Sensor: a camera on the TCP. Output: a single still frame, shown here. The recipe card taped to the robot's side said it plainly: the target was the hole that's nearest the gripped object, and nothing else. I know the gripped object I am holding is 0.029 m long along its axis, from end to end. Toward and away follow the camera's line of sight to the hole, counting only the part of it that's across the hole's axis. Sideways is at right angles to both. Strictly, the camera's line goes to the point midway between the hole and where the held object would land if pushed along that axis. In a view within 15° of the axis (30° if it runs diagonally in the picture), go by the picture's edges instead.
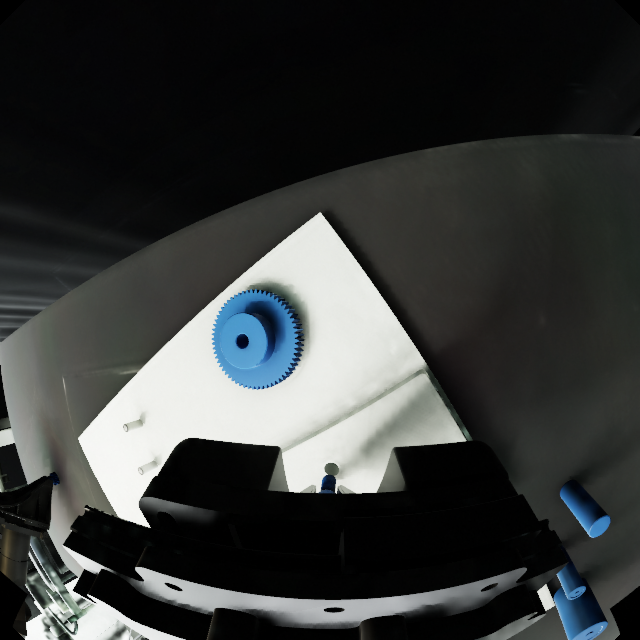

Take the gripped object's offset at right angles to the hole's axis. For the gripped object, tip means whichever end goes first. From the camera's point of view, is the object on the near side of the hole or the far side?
The far side.
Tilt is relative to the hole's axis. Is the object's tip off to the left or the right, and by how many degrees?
The left, 12°
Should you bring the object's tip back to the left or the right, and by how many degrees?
The right, 12°
